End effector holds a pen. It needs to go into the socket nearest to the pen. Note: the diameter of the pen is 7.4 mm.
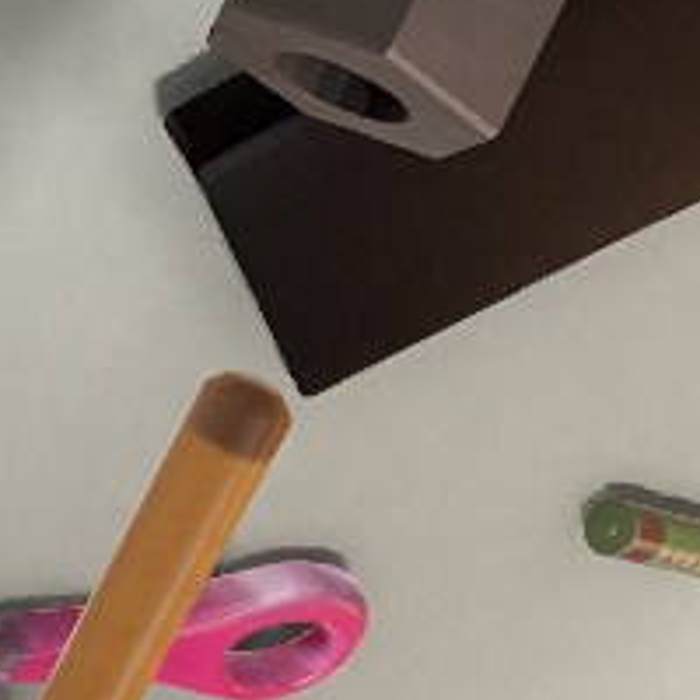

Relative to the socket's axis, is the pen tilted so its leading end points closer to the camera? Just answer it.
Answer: yes
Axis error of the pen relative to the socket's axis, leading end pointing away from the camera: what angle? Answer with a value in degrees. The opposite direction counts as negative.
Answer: -15
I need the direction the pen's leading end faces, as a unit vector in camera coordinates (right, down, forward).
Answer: [0.40, -0.86, -0.31]
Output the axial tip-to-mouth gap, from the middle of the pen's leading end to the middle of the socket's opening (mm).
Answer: 23 mm
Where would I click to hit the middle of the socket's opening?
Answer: x=340, y=88
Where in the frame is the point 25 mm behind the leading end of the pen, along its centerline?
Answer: x=116, y=649
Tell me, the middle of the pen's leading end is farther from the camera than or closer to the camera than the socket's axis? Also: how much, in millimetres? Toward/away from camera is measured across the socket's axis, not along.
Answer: closer, 2 mm
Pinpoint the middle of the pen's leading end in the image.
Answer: x=256, y=384
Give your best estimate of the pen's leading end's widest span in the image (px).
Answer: 101 px
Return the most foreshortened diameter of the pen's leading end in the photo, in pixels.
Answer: 24 px
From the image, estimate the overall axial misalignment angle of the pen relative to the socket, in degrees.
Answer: 15°
